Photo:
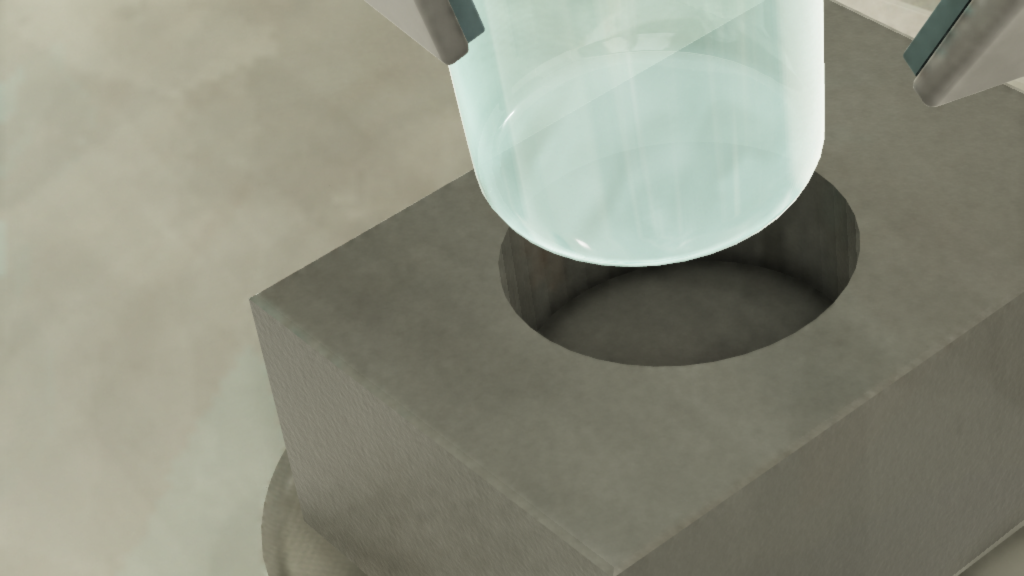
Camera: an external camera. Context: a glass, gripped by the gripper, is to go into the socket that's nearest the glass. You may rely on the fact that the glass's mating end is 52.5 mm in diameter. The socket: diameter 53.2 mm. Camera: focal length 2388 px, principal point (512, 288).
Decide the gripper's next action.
Tilt the glass's top 5 degrees farther from the camera, pivoting on its leading end. Shift the glass 2.7 mm right and 5.5 mm closer to the camera. Then slide it straight in.

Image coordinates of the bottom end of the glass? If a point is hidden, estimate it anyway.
(649, 154)

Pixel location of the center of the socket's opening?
(677, 247)

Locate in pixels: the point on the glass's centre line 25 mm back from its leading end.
(632, 18)

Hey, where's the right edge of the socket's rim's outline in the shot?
(859, 228)

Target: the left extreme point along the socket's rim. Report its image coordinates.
(498, 266)

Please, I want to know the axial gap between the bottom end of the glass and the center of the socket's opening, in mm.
13.4 mm

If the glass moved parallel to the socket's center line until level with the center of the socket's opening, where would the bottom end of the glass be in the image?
(657, 226)

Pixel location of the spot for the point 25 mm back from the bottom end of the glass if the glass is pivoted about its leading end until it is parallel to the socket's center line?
(633, 9)

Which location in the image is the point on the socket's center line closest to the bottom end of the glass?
(670, 174)

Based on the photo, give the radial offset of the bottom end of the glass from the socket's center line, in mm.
6.1 mm
